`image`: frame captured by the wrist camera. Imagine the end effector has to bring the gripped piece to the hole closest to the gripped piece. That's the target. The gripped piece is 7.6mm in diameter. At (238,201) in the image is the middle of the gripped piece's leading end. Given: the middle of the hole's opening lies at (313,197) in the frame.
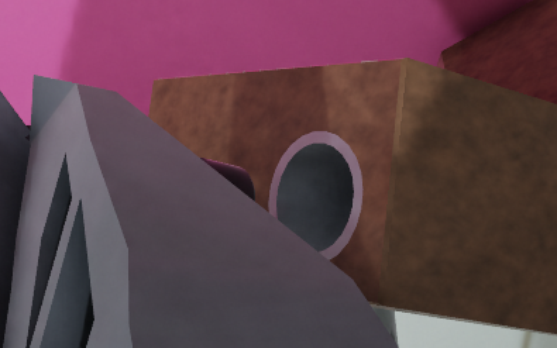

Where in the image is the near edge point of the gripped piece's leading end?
(257,206)
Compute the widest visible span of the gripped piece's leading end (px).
70 px
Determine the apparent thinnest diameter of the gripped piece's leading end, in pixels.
38 px
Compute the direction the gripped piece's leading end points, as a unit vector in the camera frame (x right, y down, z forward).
[0.89, 0.22, 0.41]
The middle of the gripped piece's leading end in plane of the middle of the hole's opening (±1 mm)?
No
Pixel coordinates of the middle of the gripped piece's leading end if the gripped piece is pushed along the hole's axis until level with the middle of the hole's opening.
(311,217)
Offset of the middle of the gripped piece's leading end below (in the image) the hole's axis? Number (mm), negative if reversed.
2
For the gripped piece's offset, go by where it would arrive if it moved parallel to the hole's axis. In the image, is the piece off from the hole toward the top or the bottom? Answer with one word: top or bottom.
bottom
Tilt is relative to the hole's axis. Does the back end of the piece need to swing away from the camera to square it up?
No
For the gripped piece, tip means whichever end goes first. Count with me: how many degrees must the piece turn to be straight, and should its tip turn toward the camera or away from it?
6 degrees, away from the camera.
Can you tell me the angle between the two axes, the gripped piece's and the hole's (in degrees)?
6 deg
